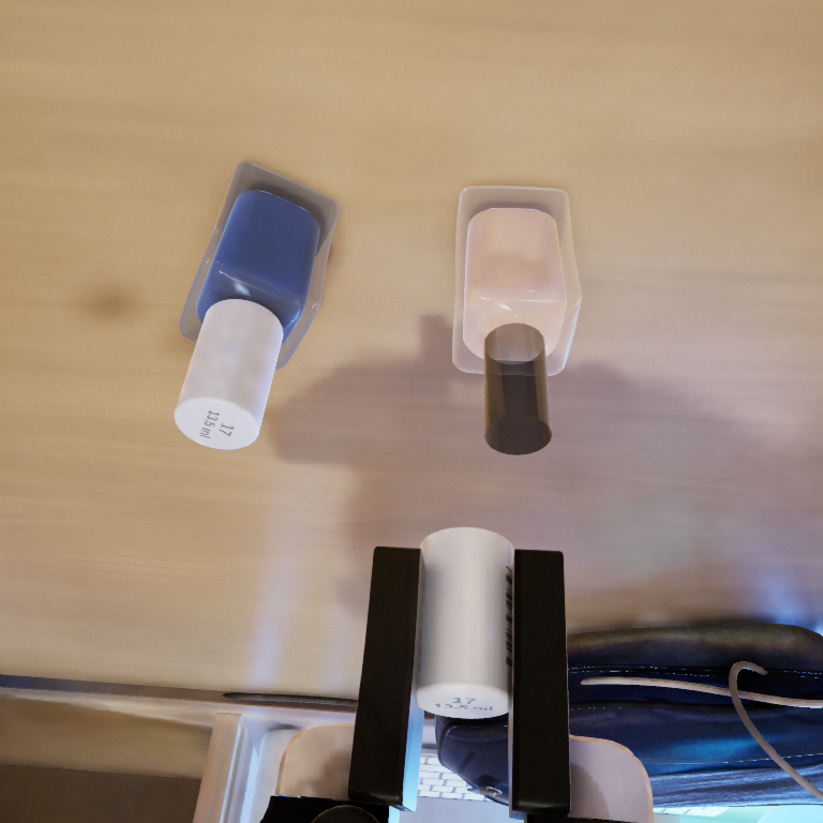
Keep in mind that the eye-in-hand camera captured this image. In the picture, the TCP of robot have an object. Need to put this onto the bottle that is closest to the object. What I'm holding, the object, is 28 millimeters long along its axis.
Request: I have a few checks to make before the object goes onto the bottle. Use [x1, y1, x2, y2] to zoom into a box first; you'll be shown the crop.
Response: [200, 320, 640, 760]
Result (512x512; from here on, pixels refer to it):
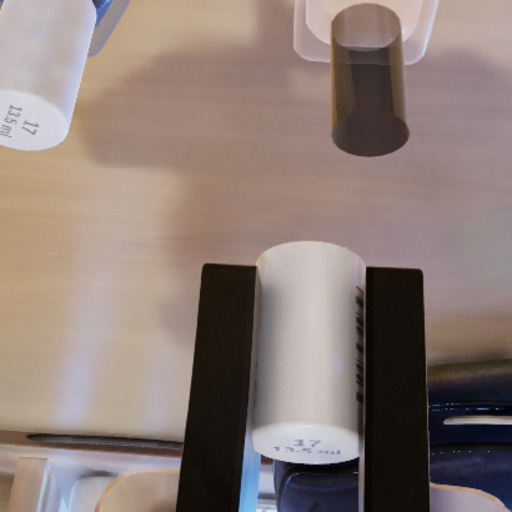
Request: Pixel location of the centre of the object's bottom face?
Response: (310, 267)
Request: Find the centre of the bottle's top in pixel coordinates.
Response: (370, 134)
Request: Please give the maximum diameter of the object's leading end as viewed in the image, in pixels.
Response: 109 px
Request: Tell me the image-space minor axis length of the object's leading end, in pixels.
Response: 52 px
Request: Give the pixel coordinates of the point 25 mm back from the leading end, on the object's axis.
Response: (307, 429)
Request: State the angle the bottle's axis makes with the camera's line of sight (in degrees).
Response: 53°
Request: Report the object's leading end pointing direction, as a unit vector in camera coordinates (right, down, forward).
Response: [0.07, -0.78, 0.62]
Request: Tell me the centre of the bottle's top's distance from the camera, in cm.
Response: 14.3 cm
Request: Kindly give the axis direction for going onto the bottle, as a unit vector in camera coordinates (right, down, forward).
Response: [0.06, -0.78, 0.62]
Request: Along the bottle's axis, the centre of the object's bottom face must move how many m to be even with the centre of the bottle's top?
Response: 0.0224 m
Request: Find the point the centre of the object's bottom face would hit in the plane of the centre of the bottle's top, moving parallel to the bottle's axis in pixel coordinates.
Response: (311, 151)
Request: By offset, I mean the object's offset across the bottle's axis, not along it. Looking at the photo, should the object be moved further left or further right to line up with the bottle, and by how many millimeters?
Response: Further right, 10.0 mm
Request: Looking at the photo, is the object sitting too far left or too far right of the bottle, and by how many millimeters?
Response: Too far left, 10.0 mm
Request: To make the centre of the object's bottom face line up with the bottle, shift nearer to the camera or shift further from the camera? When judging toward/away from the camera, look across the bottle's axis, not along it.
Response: Nearer
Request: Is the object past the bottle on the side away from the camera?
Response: Yes
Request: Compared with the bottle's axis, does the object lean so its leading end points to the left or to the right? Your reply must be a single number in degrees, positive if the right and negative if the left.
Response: 1
